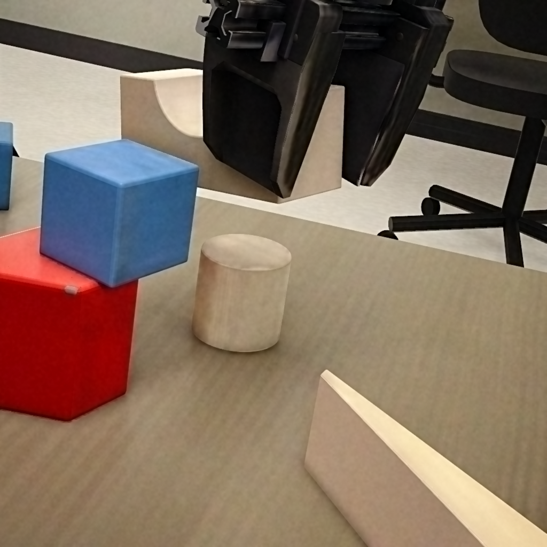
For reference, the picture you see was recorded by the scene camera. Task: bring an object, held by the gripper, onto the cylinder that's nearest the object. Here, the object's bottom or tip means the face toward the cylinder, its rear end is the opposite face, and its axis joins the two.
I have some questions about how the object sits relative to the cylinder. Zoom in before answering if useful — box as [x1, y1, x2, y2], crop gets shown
[40, 40, 370, 370]
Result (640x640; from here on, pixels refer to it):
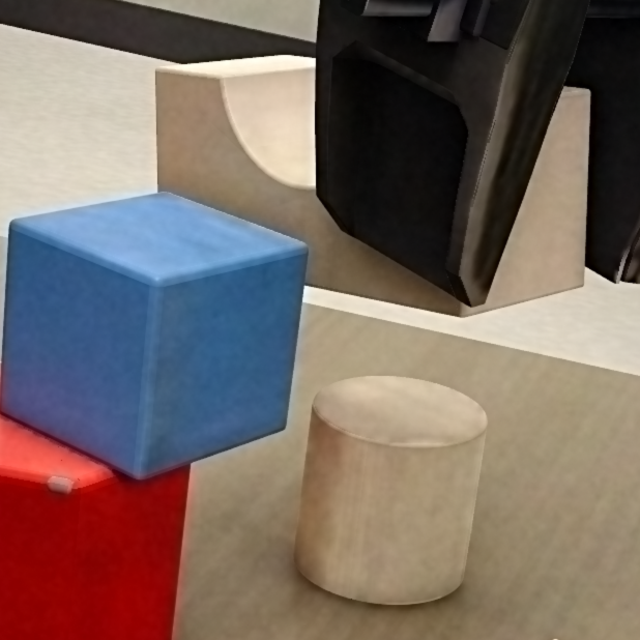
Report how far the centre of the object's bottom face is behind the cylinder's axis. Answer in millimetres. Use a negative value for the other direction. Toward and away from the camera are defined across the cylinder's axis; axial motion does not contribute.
-16.4
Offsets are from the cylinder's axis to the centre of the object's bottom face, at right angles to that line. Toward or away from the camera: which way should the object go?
Away from the camera
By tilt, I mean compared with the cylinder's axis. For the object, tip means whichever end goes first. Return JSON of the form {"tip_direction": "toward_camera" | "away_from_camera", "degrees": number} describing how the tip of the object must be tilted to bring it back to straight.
{"tip_direction": "away_from_camera", "degrees": 6}
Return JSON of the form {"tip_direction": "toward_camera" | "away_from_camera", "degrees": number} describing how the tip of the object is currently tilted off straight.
{"tip_direction": "toward_camera", "degrees": 6}
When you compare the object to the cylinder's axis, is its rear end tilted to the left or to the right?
left
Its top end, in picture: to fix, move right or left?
right
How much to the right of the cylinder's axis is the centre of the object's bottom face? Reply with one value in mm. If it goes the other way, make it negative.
-8.6
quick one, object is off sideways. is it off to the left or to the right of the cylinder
to the left
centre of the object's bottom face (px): (365, 270)
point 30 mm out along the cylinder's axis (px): (426, 236)
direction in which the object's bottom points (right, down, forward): [-0.02, 0.95, 0.30]
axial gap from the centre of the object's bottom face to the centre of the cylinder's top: 28.2 mm
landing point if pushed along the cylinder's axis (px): (342, 439)
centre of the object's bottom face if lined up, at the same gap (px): (424, 247)
